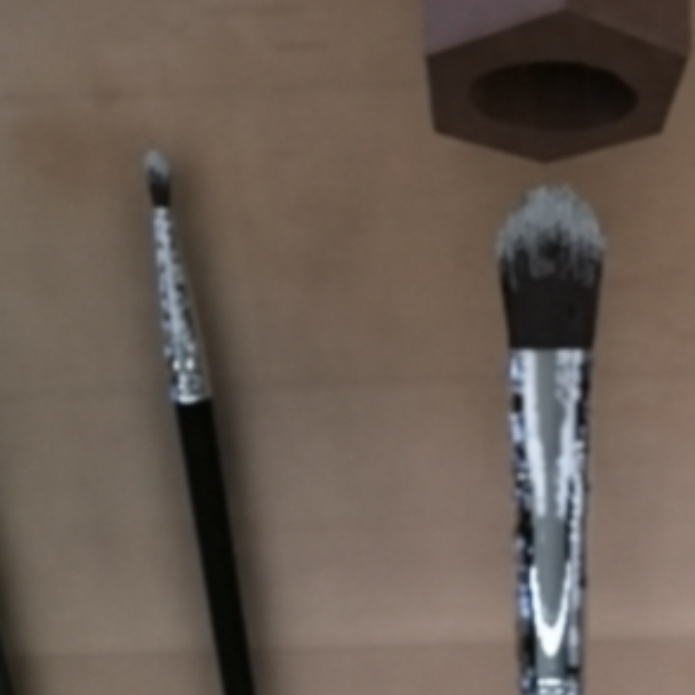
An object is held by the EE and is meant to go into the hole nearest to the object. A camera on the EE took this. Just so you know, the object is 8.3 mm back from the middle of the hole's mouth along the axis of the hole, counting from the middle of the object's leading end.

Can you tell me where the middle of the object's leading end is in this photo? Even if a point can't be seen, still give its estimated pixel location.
(549, 183)

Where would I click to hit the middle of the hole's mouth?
(552, 98)

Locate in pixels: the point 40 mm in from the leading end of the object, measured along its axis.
(550, 594)

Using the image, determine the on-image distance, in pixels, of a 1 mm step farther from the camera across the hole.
5.7

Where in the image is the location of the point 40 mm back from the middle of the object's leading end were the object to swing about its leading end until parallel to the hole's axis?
(555, 613)

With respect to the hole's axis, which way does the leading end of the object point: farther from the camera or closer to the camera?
closer

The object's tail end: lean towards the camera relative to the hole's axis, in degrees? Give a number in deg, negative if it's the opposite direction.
-17

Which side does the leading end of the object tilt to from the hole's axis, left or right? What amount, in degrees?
right, 1 degree
